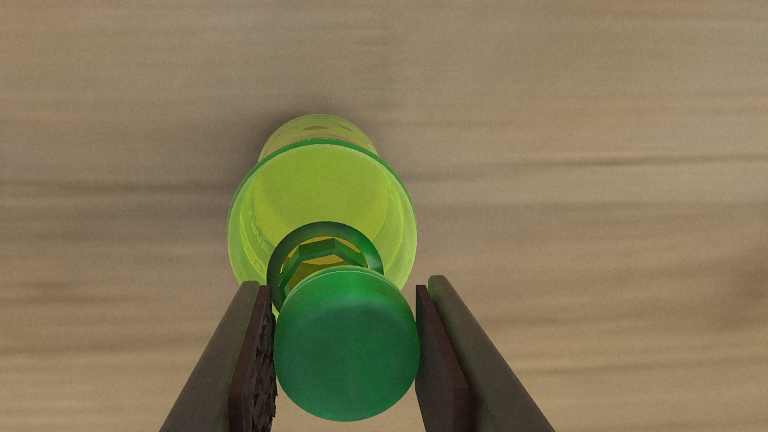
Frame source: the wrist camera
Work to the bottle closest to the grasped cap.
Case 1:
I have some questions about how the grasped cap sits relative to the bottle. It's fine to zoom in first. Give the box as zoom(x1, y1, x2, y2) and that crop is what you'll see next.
zoom(230, 162, 500, 432)
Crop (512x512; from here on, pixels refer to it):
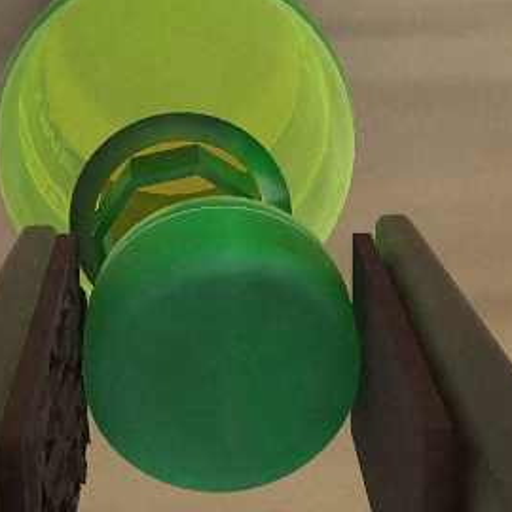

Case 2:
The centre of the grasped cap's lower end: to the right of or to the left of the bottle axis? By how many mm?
Right, 3.7 mm

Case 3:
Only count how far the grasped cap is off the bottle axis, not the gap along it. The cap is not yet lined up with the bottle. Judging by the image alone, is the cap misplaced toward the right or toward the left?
Toward the right

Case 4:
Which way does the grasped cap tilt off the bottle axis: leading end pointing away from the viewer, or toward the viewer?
Toward

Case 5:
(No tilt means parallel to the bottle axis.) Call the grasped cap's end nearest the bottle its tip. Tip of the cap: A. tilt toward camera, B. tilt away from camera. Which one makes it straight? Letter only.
B

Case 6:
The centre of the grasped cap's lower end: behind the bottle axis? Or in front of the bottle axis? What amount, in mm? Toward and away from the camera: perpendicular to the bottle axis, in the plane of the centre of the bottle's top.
In front, 1.6 mm

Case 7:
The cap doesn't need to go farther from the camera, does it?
Yes, it does.

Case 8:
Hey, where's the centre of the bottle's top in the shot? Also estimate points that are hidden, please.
(182, 251)

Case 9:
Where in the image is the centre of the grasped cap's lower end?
(218, 312)

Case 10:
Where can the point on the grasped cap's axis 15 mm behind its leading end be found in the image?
(223, 379)

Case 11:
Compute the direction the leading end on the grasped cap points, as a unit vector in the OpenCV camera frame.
[-0.09, -0.31, 0.95]

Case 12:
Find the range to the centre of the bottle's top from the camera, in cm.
17.7 cm

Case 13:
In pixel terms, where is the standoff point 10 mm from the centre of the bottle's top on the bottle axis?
(184, 277)

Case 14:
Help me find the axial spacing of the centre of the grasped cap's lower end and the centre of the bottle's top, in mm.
26.7 mm

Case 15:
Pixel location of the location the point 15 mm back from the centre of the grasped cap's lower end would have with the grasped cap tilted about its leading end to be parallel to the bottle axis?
(225, 366)

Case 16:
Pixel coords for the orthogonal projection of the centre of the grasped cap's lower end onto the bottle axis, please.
(187, 328)

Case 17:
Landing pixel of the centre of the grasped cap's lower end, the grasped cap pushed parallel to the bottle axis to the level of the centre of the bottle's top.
(209, 238)
